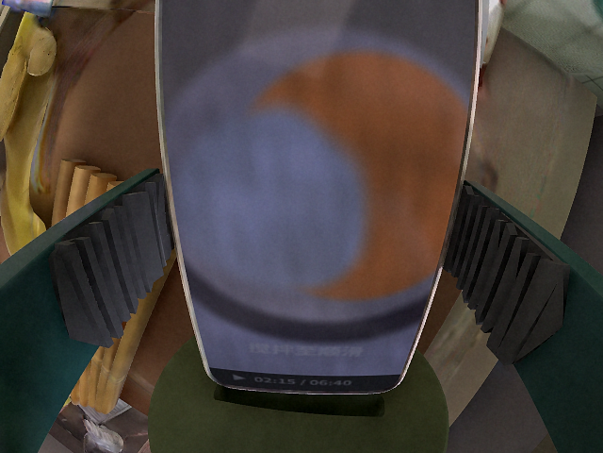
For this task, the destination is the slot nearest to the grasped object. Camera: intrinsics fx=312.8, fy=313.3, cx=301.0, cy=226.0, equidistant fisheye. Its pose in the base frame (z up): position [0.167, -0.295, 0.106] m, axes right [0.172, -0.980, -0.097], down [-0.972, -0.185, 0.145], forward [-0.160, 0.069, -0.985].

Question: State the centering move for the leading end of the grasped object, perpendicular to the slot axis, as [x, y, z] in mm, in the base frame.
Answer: [0.3, 2.6, -1.8]
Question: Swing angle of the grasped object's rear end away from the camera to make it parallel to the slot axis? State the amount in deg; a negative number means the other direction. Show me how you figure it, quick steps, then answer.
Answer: Leading end at (304, 385)
50 mm back along its center line: (309, 290)
If it were straight, that would be at (306, 292)
The difference has a component of 2.8 px farther from the camera
At about 2.13 px/mm, that's 2.8 / 2.13 = 1.3 mm
Its rear end leans asin(1.3 / 50) = 1° that way, so its leading end points closer to the camera
So: -1
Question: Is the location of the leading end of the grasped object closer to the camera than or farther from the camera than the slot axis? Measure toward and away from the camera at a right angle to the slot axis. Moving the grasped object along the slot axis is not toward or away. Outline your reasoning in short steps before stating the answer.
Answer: Leading end at (304, 385), slot at (298, 401)
Gap along the axis ≈ 16.9 mm
Pushed straight in, it lands at (303, 405)
Its miss has a component of 4.0 px closer to the camera
Scale that way ≈ 1.86 px/mm
Offset = 4.0 / 1.86 = 2.2 mm
So: closer
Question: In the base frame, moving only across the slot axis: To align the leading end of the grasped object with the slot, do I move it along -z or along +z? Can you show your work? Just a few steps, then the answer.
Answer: Move right ≈ -2.3 mm, along [0.16, -0.98, -0.09]
Move farther from the camera ≈ 2.1 mm, along [0.31, 0.14, -0.94]
z: -2.3 × -0.09 + 2.1 × -0.94 = -1.8 mm
So: -z
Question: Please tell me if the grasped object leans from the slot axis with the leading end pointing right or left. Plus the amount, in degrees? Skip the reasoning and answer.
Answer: 1 degree left
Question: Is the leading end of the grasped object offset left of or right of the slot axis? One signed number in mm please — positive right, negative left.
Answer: 2.3
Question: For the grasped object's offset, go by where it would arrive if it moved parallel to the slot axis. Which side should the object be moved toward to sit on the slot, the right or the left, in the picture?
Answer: left
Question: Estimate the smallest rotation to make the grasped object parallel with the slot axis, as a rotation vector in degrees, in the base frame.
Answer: [0, -2, 1]
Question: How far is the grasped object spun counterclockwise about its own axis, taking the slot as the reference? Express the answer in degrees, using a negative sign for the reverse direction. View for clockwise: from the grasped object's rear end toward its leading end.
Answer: 5
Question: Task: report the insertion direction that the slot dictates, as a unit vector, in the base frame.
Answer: [-0.94, -0.12, -0.33]
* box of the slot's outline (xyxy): [211, 379, 385, 416]
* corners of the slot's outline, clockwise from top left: (219, 379), (383, 394), (385, 416), (211, 399)
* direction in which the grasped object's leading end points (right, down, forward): [-0.03, 0.90, 0.44]
